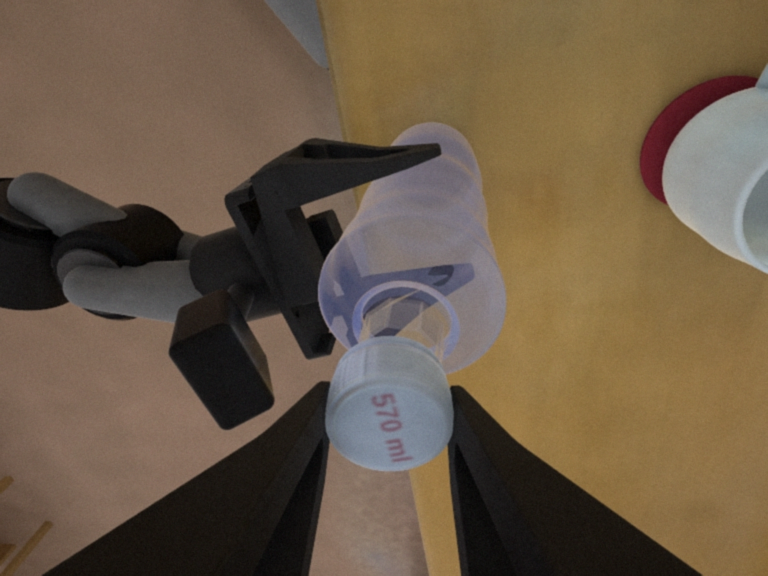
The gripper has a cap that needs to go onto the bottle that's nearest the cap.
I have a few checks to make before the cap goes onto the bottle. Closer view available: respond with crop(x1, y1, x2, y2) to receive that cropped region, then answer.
crop(300, 270, 500, 470)
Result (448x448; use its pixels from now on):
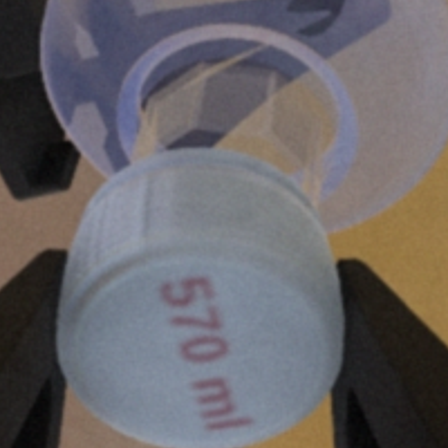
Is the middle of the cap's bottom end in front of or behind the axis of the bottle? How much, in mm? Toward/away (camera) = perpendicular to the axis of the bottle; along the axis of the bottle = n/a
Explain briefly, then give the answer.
Leading end at (201, 248), bottle at (222, 201)
Gap along the axis ≈ 9.5 mm
Pushed straight on, it lands at (209, 201)
Its miss has a component of 1.7 px away from the viewer
Scale that way ≈ 5.65 px/mm
Offset = 1.7 / 5.65 = 0.3 mm
Answer: Behind, 0.3 mm
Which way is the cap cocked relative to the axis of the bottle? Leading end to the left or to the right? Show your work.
Leading end at (201, 248)
10 mm back along its center line: (200, 303)
If it were straight, that would be at (190, 306)
The difference has a component of 9.0 px to the right
At about 8.38 px/mm, that's 9.0 / 8.38 = 1.1 mm
Its tail end leans asin(1.1 / 10) = 6° that way, so its leading end points to the left
Answer: Left
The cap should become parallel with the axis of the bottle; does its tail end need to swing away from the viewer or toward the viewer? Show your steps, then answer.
If it were straight, the cap would be seen about 43° from end-on
It's seen about 40° from end-on
Its tail end leans 43 - 40 = 3° toward the viewer, so its leading end points away from the viewer
Answer: Away
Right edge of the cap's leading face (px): (323, 262)
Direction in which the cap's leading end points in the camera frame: [0.02, -0.46, 0.89]
